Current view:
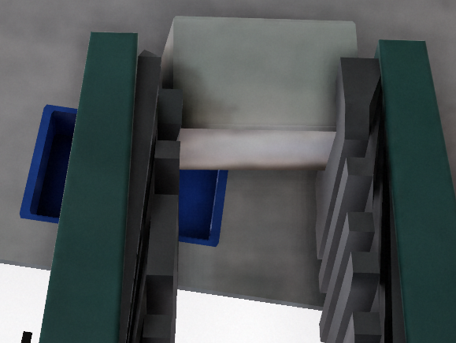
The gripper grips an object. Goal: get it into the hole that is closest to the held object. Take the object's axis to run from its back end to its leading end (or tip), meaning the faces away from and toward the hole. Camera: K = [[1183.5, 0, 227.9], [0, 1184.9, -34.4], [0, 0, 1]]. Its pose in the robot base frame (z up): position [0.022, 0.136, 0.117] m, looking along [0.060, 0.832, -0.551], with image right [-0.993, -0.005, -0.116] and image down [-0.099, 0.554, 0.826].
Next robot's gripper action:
Swing the object's back end 3° away from the viewer, pivoting on its leading end. Roll it 8° clockwise, as seen from its back end. Shift the object 11.9 mm to the left and 1.5 mm away from the viewer. Then guide it straight in.
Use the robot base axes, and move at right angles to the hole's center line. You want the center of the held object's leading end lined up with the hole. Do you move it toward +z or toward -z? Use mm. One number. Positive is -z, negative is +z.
1.4
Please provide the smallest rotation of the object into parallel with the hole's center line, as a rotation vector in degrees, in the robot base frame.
[3, 0, -1]
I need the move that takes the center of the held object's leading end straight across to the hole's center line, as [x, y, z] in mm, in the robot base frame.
[11.9, -1.0, -1.4]
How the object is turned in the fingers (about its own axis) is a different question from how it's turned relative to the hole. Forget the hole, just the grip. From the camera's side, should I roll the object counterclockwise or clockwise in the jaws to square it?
clockwise
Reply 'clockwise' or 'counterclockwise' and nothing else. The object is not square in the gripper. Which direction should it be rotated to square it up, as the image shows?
clockwise
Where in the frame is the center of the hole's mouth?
[128, 173]
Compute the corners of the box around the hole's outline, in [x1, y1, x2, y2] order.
[28, 110, 224, 240]
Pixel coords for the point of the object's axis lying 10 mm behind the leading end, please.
[262, 72]
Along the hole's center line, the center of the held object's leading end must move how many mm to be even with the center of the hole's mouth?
21.1 mm
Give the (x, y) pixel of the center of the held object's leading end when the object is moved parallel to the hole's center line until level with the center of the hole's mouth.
[233, 200]
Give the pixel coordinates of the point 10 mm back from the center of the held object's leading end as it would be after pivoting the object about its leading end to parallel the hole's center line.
[264, 67]
